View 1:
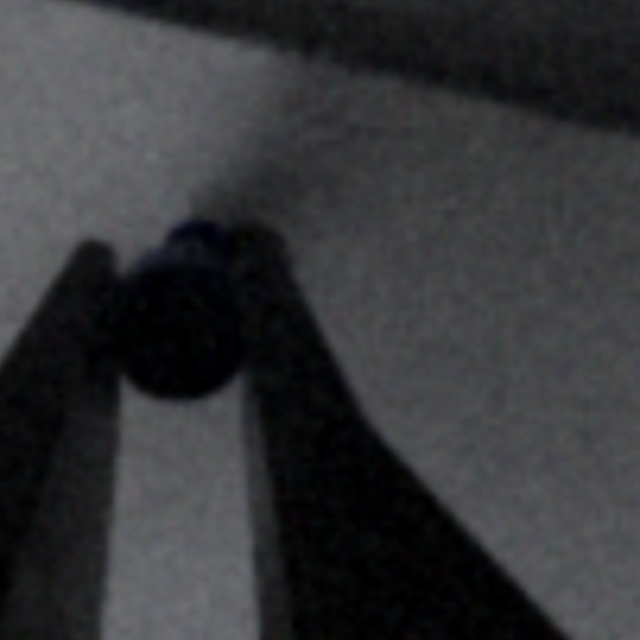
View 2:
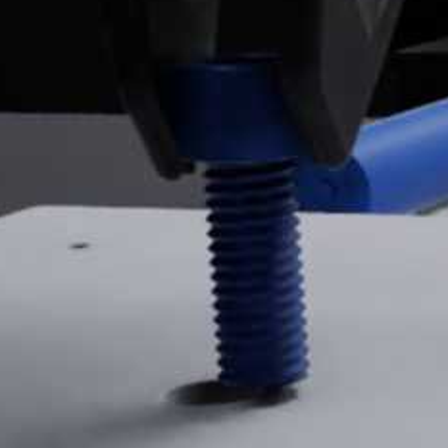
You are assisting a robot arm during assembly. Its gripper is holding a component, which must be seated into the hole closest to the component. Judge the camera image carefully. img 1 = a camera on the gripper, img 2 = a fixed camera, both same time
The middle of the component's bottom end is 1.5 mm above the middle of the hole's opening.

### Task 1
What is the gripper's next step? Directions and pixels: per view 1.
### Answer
Move the component 5.2 mm right and 1.4 mm down in the image. Then slide it straight in.
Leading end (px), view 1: [199, 256]
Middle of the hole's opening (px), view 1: [249, 267]
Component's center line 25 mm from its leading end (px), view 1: [180, 323]
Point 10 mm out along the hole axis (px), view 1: [247, 290]
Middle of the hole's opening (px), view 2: [213, 391]
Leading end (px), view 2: [264, 378]
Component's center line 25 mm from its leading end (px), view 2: [244, 98]
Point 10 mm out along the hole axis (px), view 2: [204, 282]
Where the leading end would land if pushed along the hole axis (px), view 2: [265, 394]
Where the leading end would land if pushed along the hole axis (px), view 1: [200, 252]

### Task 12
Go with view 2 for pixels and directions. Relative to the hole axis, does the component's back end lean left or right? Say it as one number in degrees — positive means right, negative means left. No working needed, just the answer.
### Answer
+0.5

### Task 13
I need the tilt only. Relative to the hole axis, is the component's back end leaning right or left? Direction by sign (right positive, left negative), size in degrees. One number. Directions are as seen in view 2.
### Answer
+0.5
